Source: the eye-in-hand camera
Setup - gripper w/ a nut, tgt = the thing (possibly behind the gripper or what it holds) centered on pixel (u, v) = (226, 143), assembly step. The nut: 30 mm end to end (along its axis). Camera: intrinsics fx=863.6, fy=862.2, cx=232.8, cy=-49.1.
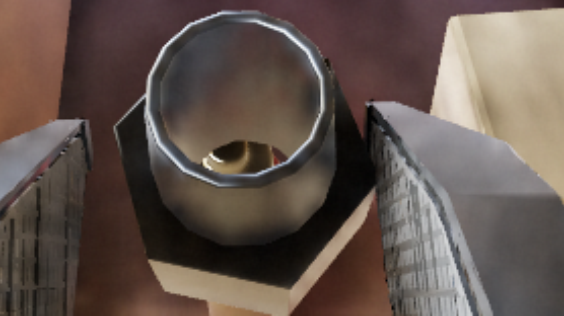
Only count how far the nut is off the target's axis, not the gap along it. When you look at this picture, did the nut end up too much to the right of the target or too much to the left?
right

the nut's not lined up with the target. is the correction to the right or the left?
to the left

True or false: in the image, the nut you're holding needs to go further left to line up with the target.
True

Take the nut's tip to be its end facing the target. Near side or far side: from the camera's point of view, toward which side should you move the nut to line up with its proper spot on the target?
Far side

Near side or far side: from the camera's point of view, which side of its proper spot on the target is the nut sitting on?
Near side

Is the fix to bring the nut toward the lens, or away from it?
Away from the lens, 8.9 mm.

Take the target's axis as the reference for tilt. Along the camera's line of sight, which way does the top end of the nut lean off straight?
Toward the camera

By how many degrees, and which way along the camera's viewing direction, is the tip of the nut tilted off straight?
13° away from the camera
